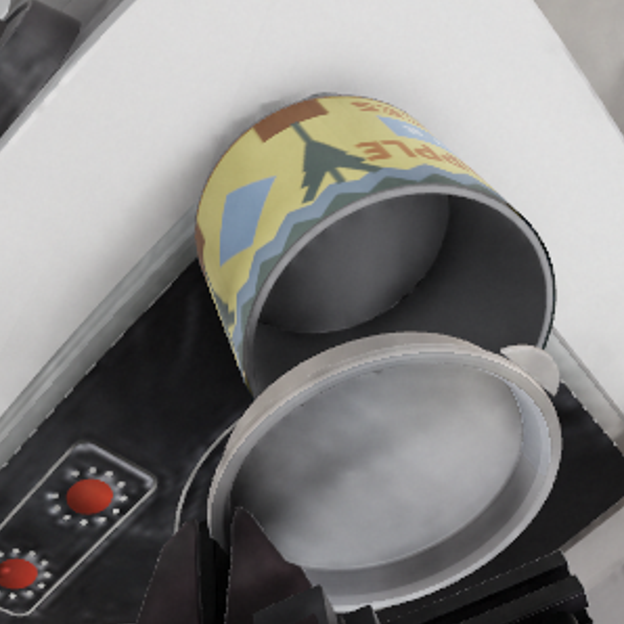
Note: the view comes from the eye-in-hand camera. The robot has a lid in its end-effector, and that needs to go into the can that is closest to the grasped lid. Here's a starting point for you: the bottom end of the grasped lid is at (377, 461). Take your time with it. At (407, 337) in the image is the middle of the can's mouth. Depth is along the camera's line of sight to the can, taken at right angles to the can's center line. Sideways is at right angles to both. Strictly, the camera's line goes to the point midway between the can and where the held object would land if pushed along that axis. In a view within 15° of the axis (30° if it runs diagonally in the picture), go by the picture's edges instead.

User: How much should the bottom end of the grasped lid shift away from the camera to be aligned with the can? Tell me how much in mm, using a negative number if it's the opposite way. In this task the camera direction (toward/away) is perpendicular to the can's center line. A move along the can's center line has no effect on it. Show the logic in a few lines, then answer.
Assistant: Leading end at (377, 461), can at (407, 337)
Gap along the axis ≈ 16.2 mm
Pushed straight in, it lands at (350, 408)
Its miss has a component of 33.8 px further from the camera
Scale that way ≈ 3.97 px/mm
Offset = 33.8 / 3.97 = 8.5 mm
Answer: -8.5
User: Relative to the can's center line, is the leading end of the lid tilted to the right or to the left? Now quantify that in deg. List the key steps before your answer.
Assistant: Leading end at (377, 461)
10 mm back along its center line: (393, 500)
If it were straight, that would be at (395, 498)
The difference has a component of 3.4 px to the left
At about 5.72 px/mm, that's 3.4 / 5.72 = 0.6 mm
Its back end leans asin(0.6 / 10) = 3° that way, so its leading end points to the right
Answer: right, 3°
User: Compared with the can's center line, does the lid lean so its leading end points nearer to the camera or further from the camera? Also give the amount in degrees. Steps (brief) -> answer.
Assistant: If it were straight, the lid would be seen about 46° from end-on
It's seen about 48° from end-on
Its back end leans 48 - 46 = 2° further from the camera, so its leading end points nearer to the camera
Answer: nearer, 2°
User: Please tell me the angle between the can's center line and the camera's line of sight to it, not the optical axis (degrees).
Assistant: 39°
